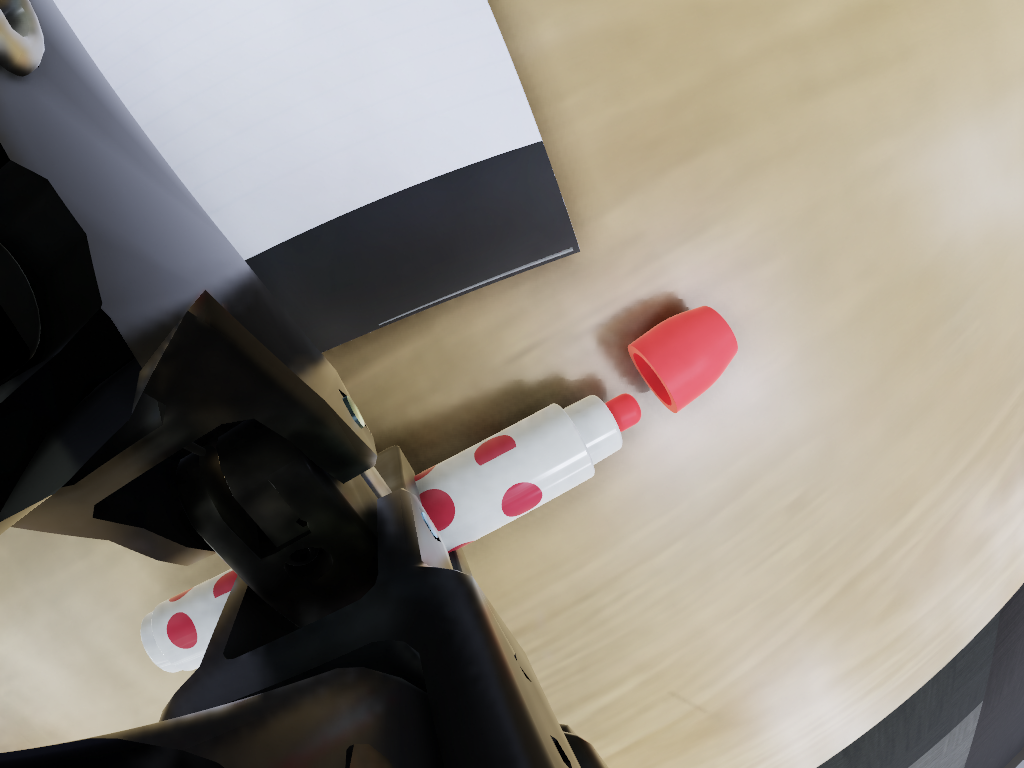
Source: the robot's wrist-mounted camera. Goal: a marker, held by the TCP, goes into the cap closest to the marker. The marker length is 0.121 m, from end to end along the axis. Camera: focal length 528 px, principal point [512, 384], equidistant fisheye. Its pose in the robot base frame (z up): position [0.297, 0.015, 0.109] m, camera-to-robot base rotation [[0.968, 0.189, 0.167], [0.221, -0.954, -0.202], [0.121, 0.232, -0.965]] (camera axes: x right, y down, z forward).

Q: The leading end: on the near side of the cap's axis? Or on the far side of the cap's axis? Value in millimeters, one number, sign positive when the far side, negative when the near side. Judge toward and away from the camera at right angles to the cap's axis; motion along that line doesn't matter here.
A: +0.5

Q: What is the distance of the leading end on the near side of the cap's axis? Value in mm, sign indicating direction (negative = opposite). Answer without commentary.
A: -0.5

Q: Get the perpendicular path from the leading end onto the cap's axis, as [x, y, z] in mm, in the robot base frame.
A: [-1.7, 1.5, -0.4]

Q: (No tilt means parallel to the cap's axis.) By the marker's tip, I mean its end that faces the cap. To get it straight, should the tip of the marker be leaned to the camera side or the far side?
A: Lean it 11° to the camera side.

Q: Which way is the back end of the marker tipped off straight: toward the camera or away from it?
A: The back end is tipped toward the camera.

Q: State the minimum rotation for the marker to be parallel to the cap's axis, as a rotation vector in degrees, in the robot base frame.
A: [5, -5, 10]

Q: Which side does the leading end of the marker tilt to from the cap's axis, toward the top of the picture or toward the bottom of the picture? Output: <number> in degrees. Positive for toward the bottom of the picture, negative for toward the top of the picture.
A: +6

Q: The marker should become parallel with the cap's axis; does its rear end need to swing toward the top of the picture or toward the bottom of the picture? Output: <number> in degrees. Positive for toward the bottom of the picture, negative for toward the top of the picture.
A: +6

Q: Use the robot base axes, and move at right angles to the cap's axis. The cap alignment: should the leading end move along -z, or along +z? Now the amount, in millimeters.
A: -z, 0.4 mm
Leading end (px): [635, 404]
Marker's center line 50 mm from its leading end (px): [420, 520]
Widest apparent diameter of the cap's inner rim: 64 px
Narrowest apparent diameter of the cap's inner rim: 12 px
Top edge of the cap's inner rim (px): [633, 353]
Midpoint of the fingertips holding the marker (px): [385, 522]
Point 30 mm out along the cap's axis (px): [534, 462]
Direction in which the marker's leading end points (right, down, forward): [0.88, -0.46, 0.13]
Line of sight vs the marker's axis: 72°
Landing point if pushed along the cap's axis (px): [658, 388]
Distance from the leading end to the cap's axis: 2.3 mm
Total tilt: 12°
